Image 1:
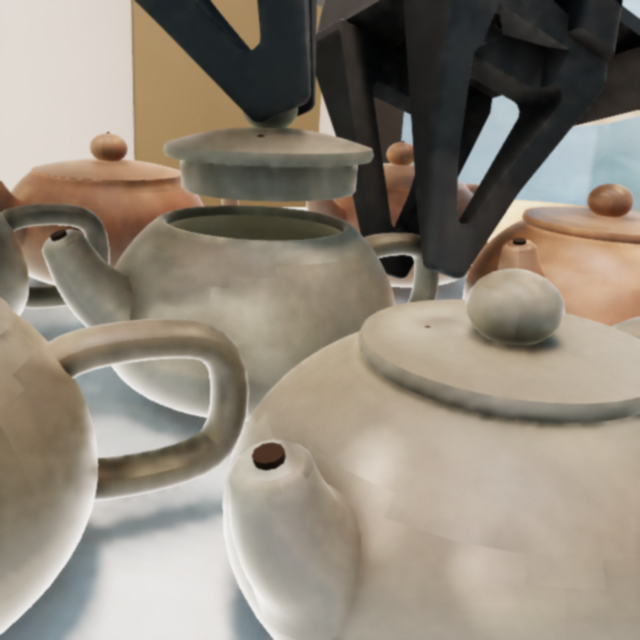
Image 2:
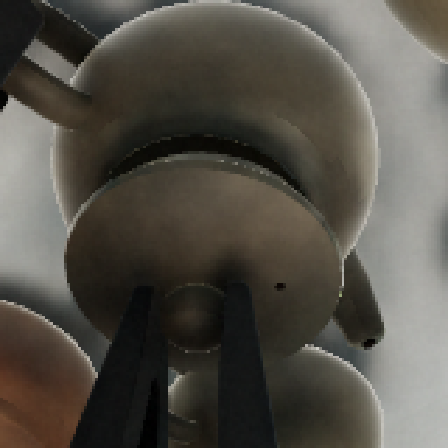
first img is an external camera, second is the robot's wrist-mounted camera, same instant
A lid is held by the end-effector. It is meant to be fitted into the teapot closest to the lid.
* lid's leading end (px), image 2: [206, 245]
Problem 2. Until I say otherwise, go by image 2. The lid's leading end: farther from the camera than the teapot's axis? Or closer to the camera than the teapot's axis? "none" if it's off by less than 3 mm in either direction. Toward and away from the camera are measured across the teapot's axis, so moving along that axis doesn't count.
closer
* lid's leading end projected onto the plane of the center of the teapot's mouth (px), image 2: [210, 218]
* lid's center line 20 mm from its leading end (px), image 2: [196, 321]
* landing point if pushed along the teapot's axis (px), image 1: [268, 224]
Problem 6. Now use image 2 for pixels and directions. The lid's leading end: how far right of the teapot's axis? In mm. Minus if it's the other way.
+1.0
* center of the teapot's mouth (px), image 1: [256, 222]
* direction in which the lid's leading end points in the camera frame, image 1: [-0.03, 0.95, 0.30]
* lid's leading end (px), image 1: [269, 189]
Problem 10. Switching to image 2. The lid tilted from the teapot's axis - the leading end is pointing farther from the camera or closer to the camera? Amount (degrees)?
closer, 1.5°
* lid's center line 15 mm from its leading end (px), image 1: [270, 127]
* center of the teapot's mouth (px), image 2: [203, 232]
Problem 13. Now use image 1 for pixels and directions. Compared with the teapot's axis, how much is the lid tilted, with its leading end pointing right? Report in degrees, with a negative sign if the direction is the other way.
+1.4
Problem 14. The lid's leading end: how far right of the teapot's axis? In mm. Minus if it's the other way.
+3.0
